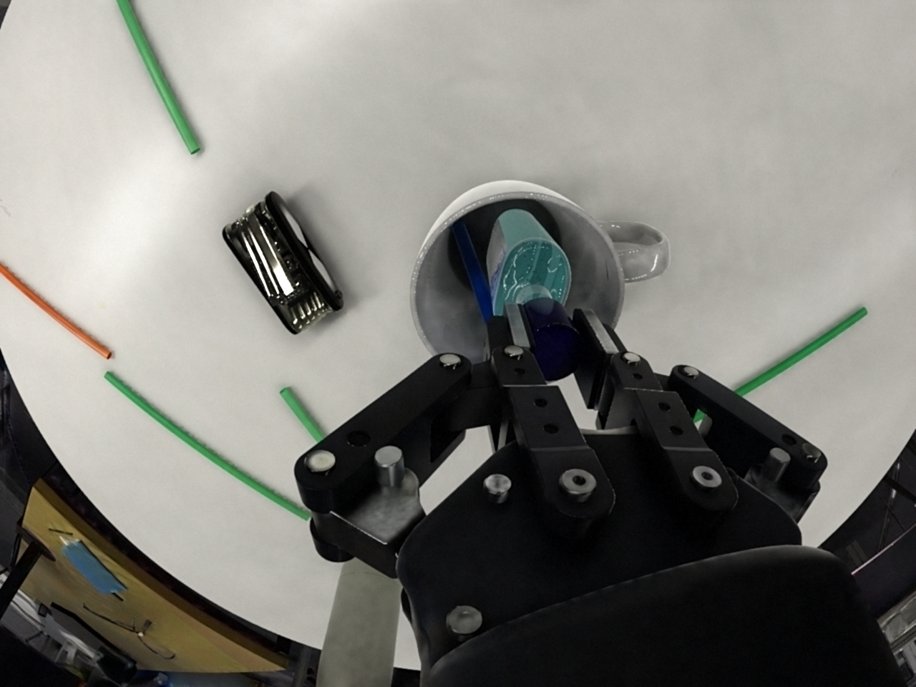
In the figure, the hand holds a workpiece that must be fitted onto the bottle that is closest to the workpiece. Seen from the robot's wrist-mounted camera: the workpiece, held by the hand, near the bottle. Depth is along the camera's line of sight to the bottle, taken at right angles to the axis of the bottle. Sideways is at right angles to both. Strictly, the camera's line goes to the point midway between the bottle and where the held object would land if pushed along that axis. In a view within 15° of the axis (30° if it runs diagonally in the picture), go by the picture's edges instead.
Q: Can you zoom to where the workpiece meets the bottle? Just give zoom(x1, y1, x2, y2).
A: zoom(490, 240, 630, 380)
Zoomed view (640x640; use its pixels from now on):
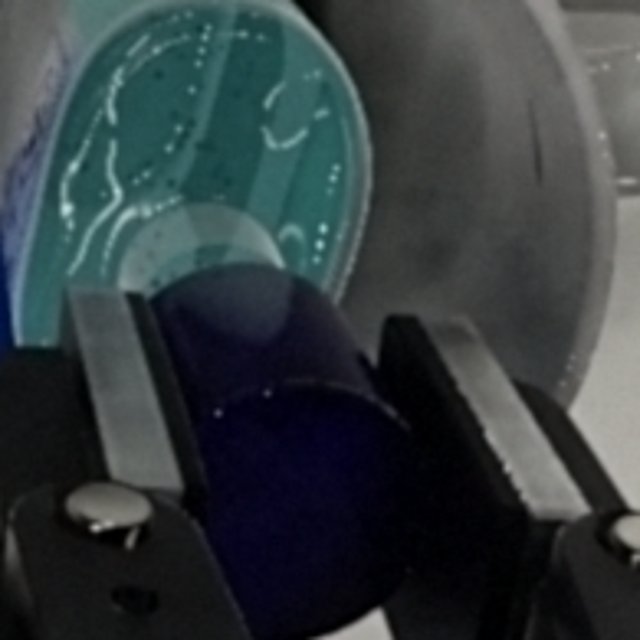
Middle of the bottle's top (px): [204, 283]

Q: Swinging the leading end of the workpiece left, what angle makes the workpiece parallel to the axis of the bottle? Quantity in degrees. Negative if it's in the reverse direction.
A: -1
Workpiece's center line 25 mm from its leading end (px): [286, 514]
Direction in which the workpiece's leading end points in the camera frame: [0.01, -0.46, 0.89]

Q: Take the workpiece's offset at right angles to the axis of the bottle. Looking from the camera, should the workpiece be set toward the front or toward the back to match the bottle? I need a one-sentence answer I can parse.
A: It should be set toward the front.
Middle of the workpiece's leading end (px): [234, 378]
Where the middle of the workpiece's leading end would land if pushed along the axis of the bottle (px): [214, 322]
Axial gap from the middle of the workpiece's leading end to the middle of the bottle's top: 12.5 mm
